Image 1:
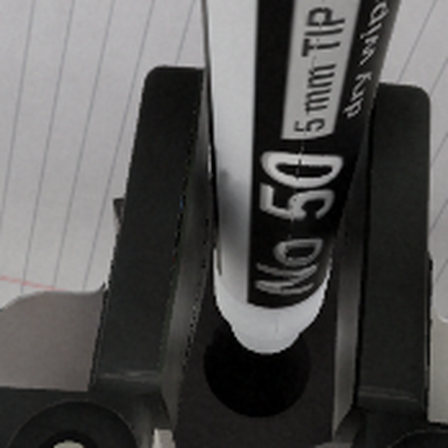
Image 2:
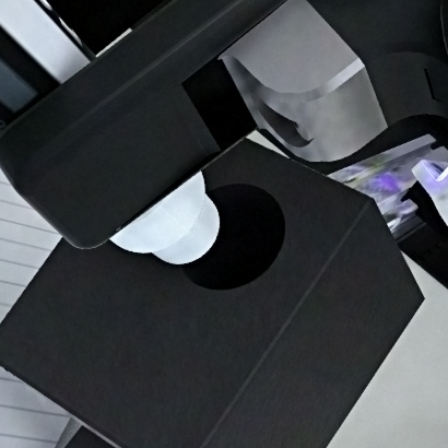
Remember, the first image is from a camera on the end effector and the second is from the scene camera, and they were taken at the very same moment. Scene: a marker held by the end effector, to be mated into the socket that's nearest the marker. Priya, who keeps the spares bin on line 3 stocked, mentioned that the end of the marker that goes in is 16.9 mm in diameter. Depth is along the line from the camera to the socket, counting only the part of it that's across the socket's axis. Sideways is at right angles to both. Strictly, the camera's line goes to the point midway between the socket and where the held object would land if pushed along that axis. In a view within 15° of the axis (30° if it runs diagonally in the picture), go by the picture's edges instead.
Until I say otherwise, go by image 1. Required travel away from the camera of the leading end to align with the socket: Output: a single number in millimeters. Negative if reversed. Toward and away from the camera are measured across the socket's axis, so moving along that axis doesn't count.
-4.5

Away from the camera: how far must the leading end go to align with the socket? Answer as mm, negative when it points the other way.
-4.5

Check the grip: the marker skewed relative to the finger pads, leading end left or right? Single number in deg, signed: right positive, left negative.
0

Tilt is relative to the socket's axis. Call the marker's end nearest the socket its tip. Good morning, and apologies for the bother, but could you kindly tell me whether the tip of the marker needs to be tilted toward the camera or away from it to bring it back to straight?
Away

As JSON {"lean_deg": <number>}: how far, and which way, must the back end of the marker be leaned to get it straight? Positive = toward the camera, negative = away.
{"lean_deg": 2}

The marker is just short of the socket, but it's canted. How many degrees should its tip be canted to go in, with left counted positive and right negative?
+6°

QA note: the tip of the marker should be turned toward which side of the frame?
Left
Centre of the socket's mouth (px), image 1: (257, 362)
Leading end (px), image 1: (266, 319)
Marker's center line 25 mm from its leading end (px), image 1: (273, 252)
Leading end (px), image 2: (183, 227)
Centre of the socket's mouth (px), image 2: (228, 236)
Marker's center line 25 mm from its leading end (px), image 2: (115, 165)
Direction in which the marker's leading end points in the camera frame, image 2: [0.35, 0.27, 0.90]
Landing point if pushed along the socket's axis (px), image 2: (205, 254)
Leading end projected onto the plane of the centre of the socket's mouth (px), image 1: (259, 336)

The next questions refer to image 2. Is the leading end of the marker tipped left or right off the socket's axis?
Right

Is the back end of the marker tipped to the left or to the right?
left
